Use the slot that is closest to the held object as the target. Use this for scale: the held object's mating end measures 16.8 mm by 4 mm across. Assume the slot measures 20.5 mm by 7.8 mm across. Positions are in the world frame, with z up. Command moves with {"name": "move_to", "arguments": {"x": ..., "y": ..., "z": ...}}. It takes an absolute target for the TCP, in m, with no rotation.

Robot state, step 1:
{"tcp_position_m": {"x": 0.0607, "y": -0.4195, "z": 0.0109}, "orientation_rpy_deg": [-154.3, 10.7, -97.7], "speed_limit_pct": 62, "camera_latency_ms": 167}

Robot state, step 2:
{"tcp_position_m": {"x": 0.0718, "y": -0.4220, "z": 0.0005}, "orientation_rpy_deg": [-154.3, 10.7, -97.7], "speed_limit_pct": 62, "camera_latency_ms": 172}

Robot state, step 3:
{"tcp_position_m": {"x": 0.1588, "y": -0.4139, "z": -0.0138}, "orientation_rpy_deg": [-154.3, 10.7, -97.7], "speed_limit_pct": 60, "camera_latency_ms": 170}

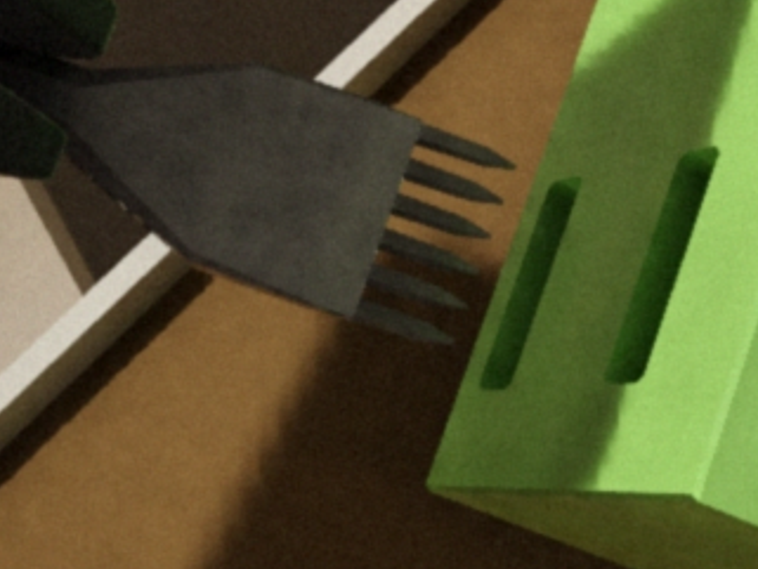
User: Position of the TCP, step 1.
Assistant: {"x": 0.0607, "y": -0.4195, "z": 0.0109}

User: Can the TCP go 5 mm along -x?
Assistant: {"name": "move_to", "arguments": {"x": 0.1538, "y": -0.4139, "z": -0.0138}}
